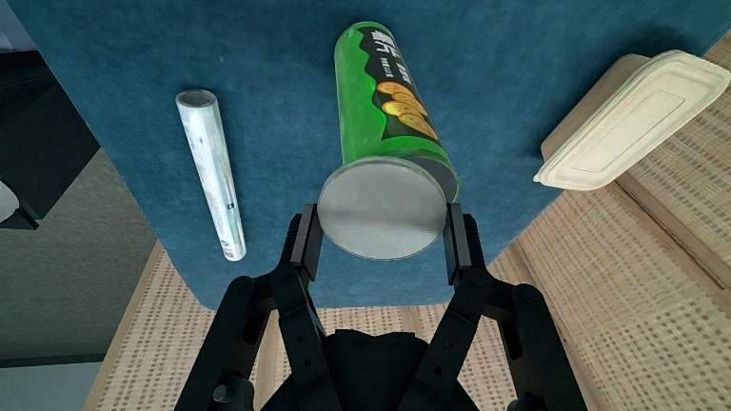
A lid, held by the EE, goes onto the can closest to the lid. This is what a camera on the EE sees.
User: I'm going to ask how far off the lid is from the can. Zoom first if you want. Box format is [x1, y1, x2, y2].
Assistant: [200, 30, 530, 360]
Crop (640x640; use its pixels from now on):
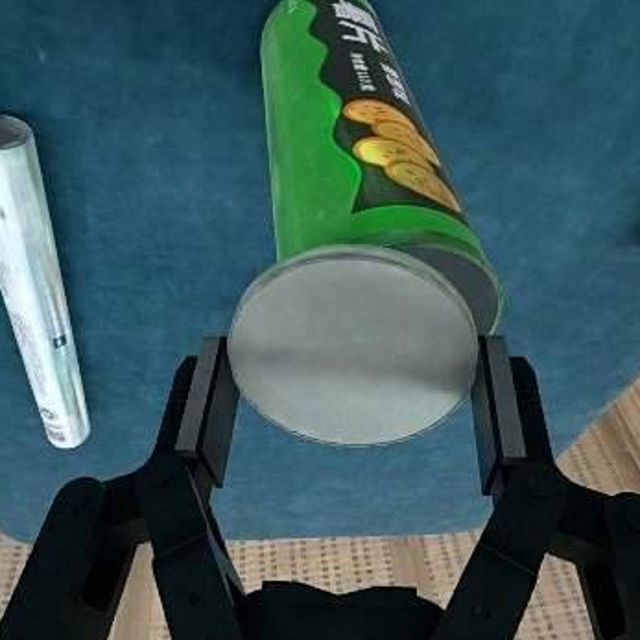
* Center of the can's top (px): (392, 329)
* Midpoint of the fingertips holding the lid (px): (351, 353)
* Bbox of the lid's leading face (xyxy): [231, 243, 476, 431]
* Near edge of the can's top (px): (377, 246)
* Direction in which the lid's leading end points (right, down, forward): [0.08, -0.63, 0.77]
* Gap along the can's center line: 9.3 mm
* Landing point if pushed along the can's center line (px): (347, 326)
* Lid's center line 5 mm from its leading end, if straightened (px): (354, 364)
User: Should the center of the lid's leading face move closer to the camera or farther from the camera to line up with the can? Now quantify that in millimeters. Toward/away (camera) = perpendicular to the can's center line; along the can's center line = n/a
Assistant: Farther, 6.1 mm
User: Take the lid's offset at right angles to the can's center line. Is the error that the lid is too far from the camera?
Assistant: No
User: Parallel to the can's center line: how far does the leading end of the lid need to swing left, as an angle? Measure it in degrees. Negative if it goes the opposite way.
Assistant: +8
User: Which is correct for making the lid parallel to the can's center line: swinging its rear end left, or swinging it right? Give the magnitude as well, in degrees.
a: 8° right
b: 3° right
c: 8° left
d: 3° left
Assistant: a
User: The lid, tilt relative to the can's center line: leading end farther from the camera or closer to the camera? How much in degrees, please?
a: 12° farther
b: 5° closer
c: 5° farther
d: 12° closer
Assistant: a
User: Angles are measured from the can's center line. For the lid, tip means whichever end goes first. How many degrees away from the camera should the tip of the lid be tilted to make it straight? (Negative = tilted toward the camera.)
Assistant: -12°
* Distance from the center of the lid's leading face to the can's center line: 14.4 mm
